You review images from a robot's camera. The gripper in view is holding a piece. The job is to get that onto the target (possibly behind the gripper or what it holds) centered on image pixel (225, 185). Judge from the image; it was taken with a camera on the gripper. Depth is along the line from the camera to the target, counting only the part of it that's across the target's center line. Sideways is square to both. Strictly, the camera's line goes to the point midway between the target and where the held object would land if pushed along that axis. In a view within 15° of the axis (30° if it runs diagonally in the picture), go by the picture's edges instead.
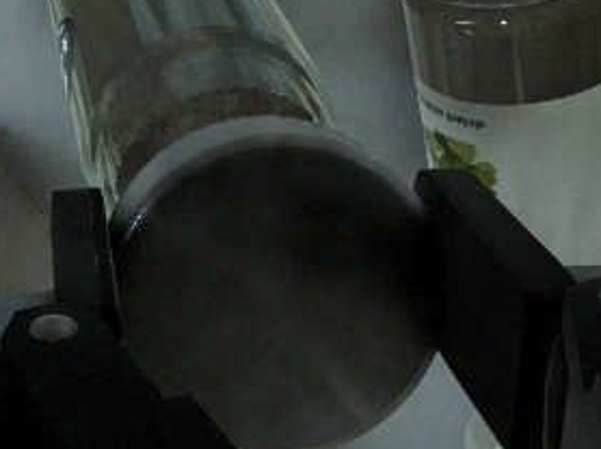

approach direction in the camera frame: [-0.05, -0.49, 0.87]
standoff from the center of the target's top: 26.4 mm

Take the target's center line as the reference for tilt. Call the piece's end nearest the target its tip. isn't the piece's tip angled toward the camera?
no

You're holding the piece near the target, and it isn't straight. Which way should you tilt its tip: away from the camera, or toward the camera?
toward

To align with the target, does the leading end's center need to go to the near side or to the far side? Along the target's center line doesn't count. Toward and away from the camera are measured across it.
far side
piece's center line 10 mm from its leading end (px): (274, 295)
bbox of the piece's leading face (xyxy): [98, 114, 420, 423]
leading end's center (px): (259, 272)
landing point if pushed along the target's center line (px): (220, 173)
